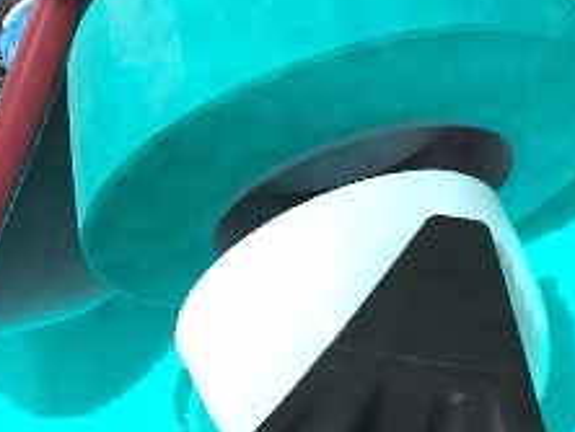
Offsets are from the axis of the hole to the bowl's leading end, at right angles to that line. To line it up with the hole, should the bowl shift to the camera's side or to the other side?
the other side

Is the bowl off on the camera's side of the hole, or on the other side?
the camera's side

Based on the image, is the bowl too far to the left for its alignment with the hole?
Yes

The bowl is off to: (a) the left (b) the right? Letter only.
a

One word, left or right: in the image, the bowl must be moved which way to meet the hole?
right

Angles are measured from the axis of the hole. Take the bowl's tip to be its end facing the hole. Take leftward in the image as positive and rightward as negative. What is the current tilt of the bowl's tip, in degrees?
8.7°

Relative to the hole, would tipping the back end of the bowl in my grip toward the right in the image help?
No

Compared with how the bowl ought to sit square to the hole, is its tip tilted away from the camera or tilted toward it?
Away from the camera
